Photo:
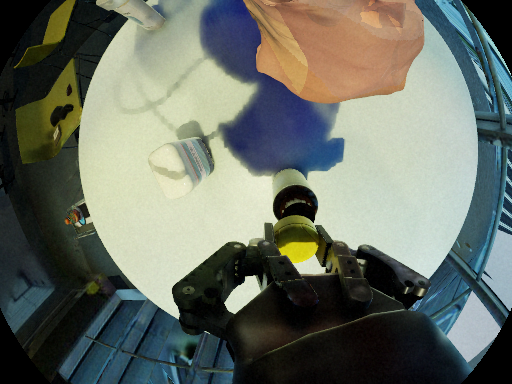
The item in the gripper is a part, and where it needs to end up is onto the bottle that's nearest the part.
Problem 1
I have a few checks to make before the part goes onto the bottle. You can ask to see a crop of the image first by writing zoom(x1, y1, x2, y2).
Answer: zoom(250, 170, 350, 270)
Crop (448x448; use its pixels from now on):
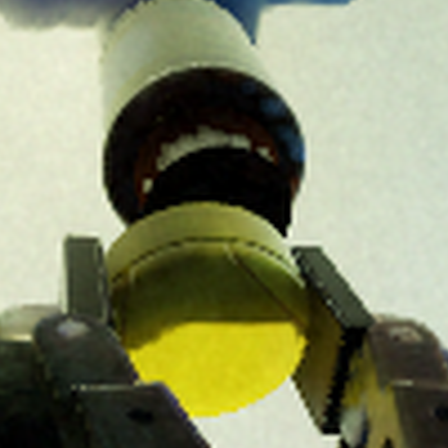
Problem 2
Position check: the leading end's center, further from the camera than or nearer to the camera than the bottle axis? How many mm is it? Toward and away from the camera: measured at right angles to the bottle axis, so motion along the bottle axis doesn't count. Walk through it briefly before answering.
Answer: Leading end at (195, 288), bottle at (218, 215)
Gap along the axis ≈ 19.8 mm
Pushed straight on, it lands at (185, 239)
Its miss has a component of 15.2 px further from the camera
Scale that way ≈ 4.12 px/mm
Offset = 15.2 / 4.12 = 3.7 mm
Answer: Further, 3.7 mm
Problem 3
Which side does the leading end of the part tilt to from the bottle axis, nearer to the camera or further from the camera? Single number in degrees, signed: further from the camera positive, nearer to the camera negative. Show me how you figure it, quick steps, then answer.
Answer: If it were straight, the part would be seen about 33° from end-on
It's seen about 39° from end-on
Its back end leans 39 - 33 = 6° further from the camera, so its leading end points nearer to the camera
Answer: -6
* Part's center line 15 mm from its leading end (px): (204, 340)
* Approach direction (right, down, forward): [0.07, -0.33, 0.94]
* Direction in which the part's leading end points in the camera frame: [0.05, -0.44, 0.90]
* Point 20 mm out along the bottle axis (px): (231, 263)
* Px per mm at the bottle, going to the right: 4.7
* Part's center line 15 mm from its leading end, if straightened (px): (203, 332)
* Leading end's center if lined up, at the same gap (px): (231, 262)
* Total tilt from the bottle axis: 7°
